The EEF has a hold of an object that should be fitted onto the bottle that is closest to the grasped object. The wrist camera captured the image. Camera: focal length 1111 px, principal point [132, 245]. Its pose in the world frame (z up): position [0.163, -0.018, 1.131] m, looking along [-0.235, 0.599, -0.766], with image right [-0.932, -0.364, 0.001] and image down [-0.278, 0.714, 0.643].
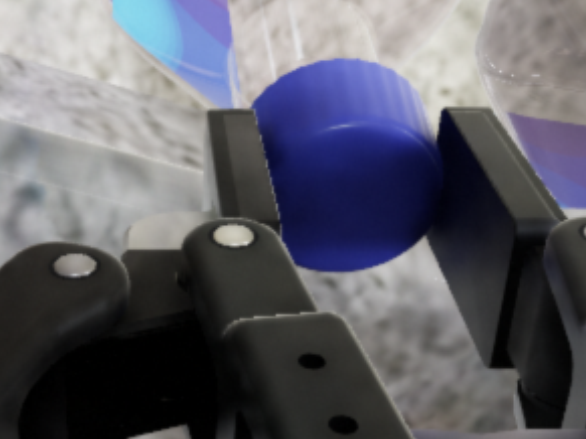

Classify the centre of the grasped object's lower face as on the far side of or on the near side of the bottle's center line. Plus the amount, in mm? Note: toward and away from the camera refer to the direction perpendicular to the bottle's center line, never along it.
2 mm to the far side
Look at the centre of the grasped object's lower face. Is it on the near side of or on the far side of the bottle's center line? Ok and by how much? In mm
2 mm to the far side
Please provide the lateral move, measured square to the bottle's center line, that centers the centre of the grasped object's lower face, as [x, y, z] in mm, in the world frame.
[3.2, -0.2, 0.0]
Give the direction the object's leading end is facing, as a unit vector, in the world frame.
[0.00, 0.00, -1.00]
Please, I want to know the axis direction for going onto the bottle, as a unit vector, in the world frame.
[0.00, 0.00, -1.00]
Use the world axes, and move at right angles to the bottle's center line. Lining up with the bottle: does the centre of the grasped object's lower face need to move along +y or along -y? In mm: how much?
0 mm
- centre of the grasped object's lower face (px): [333, 140]
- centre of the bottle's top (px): [314, 124]
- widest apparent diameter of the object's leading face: 193 px
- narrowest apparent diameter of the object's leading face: 154 px
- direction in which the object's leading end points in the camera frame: [0.00, -0.64, 0.77]
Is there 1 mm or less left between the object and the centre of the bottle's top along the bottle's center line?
no
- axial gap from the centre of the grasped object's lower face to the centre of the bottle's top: 3 mm
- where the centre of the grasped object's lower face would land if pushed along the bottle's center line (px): [330, 131]
